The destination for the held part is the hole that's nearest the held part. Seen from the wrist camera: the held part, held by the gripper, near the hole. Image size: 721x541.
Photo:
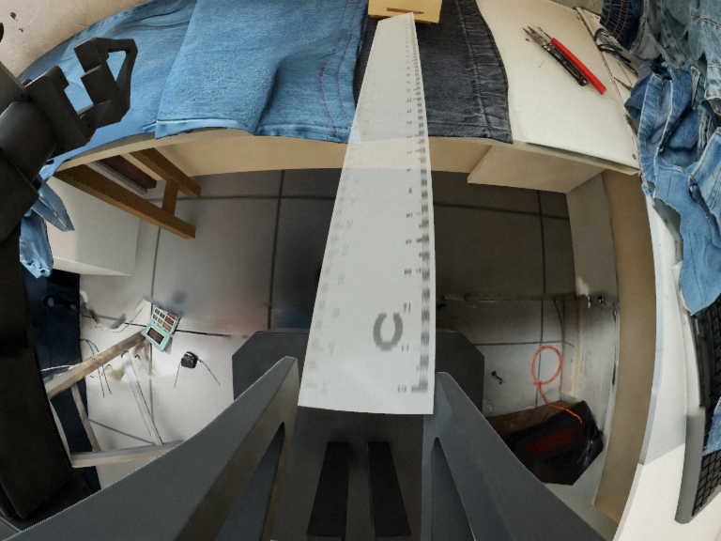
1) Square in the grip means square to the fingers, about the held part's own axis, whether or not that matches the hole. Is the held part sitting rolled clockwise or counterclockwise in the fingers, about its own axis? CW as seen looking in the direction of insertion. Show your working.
Across its leading end, its midline runs from (378,21) to (413,12)
Square in the fingers, that would run from (377,15) to (413,19)
So it's rolled about 23° counterclockwise
=> Counterclockwise
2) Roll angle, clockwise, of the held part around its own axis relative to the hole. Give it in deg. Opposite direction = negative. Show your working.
Across its leading end, its midline runs from (378,21) to (413,12)
Matched to the hole, that would run from (377,15) to (413,19)
So it's rolled about 24° counterclockwise
=> -24
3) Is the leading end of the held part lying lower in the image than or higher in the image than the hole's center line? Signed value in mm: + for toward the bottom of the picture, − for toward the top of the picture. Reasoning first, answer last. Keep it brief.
Leading end at (395,17), hole at (405,11)
Gap along the axis ≈ 6.1 mm
Pushed straight in, it lands at (395,16)
Its miss has a component of 5.5 px toward the bottom of the picture
Scale that way ≈ 0.95 px/mm
Offset = 5.5 / 0.95 = 5.8 mm
=> 5.8
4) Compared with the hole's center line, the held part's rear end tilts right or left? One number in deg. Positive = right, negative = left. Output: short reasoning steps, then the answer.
Leading end at (395,17)
50 mm back along its center line: (394,30)
If it were straight, that would be at (397,25)
The difference has a component of 2.0 px left
At about 1.26 px/mm, that's 2.0 / 1.26 = 1.6 mm
Its rear end leans asin(1.6 / 50) = 2° that way, so its leading end points right
=> -2
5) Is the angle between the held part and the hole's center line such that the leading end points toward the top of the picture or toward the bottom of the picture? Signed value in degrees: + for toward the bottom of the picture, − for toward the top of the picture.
-5
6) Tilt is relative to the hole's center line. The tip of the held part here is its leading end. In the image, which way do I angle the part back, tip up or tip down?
Tip down
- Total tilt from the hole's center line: 6°
